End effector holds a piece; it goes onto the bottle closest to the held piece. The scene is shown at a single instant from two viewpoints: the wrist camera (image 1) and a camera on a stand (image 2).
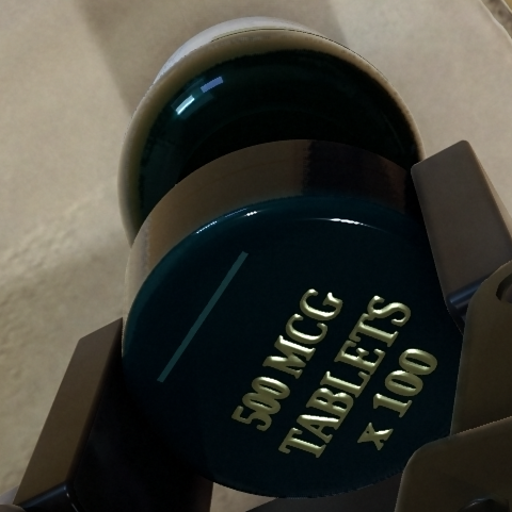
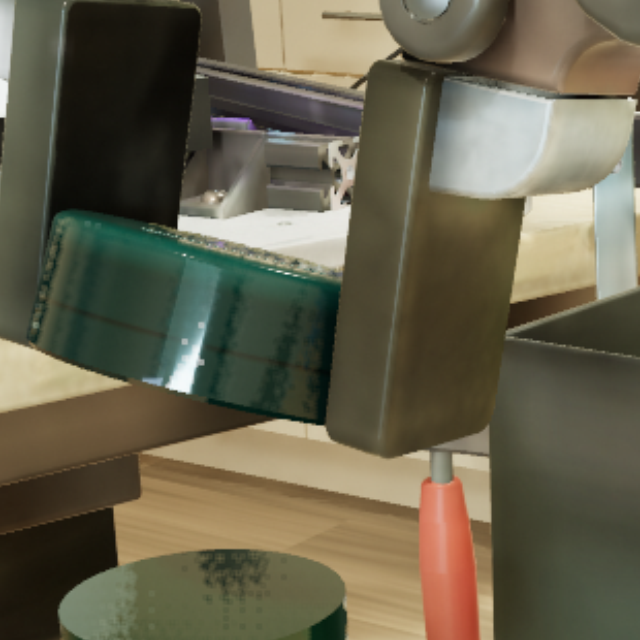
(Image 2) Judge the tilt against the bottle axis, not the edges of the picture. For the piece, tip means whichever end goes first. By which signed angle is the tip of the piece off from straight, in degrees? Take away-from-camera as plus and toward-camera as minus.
-9°

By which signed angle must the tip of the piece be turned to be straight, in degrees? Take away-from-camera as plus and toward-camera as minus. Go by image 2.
+9°

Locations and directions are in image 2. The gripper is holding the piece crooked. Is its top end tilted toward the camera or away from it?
away

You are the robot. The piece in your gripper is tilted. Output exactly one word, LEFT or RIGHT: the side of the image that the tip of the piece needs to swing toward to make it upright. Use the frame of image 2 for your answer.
RIGHT

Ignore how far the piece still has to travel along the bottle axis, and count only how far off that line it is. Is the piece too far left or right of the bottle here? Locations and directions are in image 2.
right

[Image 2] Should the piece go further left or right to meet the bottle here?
left

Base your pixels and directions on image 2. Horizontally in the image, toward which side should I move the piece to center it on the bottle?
The left.

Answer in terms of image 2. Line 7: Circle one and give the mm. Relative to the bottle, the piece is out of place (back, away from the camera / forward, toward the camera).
Back, away from the camera, 2 mm

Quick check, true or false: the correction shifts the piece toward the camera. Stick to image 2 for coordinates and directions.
True
